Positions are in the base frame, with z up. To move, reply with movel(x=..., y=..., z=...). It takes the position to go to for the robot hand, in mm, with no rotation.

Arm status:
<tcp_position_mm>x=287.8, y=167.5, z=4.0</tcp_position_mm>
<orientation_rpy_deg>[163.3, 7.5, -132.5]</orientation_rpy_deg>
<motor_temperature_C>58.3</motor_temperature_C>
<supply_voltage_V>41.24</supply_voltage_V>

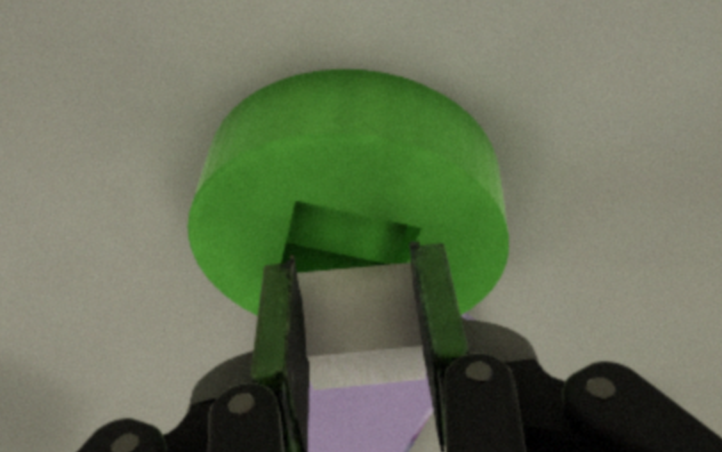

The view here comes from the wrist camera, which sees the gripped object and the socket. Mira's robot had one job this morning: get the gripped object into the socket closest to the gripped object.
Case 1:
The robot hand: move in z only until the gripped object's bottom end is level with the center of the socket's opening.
movel(x=287.8, y=167.5, z=-9.3)
